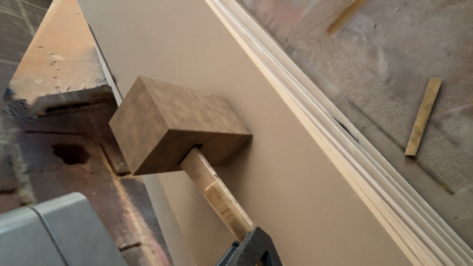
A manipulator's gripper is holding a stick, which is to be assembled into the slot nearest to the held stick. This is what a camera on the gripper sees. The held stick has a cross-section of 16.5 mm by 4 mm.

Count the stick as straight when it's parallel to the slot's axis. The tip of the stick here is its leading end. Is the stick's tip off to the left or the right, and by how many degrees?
The left, 7°
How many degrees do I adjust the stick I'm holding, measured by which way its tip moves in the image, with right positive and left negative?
7°
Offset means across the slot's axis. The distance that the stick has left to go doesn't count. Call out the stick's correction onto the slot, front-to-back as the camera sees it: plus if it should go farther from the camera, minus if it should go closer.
+6.1 mm
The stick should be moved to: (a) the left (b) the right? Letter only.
b
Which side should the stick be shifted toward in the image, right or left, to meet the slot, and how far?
Right, 1.6 mm
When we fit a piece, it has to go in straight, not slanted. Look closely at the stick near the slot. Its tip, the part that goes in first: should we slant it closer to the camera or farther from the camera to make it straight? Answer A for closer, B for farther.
B
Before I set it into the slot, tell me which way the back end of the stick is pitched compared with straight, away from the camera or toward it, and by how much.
Away from the camera by 13°
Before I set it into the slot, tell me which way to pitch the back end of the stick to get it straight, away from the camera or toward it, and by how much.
Toward the camera by 13°
